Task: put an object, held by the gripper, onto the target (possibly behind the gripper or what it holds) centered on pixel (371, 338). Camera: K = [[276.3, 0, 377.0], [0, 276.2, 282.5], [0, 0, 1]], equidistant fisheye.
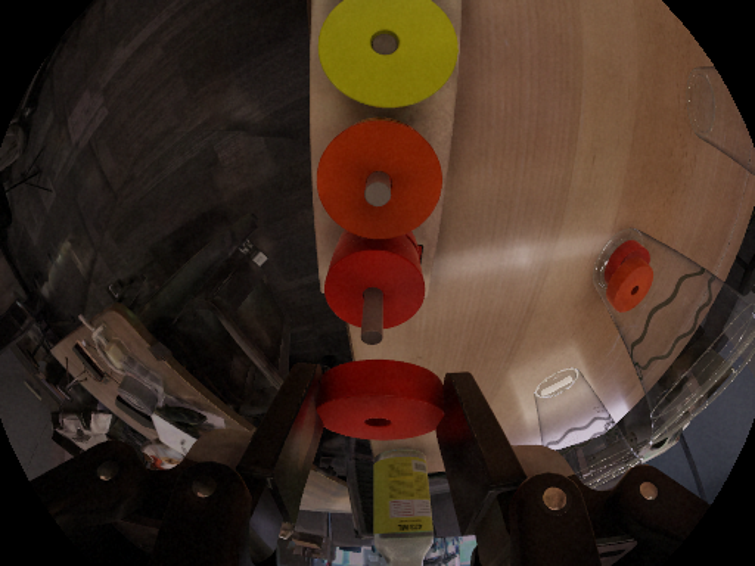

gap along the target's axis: 13.5 mm
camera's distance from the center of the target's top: 8.5 cm
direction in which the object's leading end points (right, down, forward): [0.03, -0.66, 0.75]

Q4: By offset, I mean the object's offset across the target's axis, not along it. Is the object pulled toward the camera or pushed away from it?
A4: pushed

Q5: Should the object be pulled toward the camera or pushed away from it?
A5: pulled
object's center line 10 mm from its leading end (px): (379, 422)
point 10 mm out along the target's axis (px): (370, 364)
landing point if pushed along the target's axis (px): (380, 356)
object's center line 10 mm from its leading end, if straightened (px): (380, 421)
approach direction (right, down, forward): [0.02, -0.59, 0.81]

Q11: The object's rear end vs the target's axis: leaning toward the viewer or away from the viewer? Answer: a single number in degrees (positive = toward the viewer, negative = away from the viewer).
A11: -6

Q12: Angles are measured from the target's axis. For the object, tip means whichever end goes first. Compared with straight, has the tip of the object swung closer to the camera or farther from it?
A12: closer
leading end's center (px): (380, 391)
